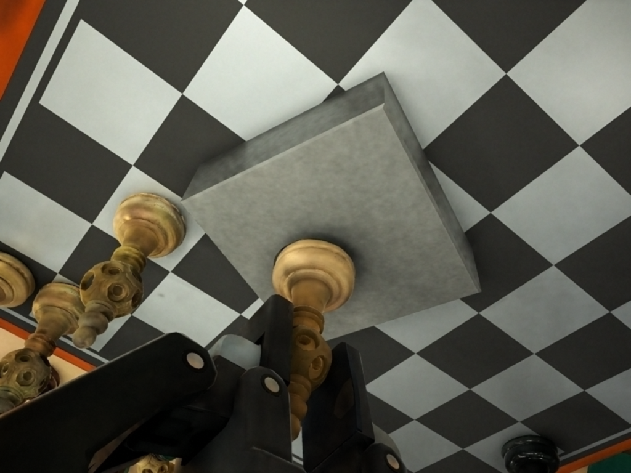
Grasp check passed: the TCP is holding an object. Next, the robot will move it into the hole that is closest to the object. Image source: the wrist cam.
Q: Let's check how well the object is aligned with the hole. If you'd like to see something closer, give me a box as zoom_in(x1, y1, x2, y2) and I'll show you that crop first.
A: zoom_in(180, 130, 500, 450)
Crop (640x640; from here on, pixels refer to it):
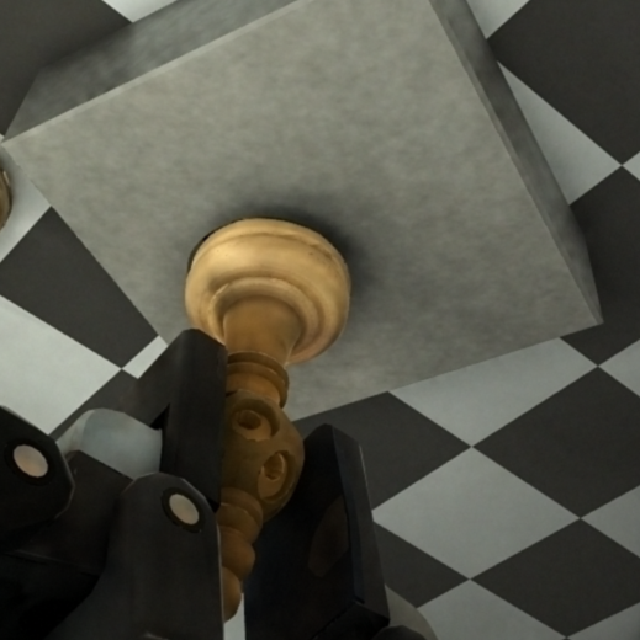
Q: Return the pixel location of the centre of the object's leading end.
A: [271, 277]
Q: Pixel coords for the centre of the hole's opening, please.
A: [268, 282]
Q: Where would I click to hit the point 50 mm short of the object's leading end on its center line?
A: [235, 506]
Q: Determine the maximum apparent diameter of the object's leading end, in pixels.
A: 158 px
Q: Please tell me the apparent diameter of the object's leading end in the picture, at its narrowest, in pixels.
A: 119 px
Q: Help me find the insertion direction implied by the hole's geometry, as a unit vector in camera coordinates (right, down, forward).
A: [0.09, -0.60, 0.79]
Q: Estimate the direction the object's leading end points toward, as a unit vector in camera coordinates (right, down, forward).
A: [0.10, -0.59, 0.80]
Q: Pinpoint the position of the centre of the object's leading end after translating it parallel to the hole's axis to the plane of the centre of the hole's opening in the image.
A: [275, 249]
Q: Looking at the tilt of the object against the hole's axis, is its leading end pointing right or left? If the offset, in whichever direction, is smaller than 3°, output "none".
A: none
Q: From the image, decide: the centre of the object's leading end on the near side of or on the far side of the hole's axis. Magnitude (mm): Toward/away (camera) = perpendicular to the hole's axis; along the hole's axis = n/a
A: Near side, 8 mm
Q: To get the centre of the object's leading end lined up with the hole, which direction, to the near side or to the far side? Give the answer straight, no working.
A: Far side
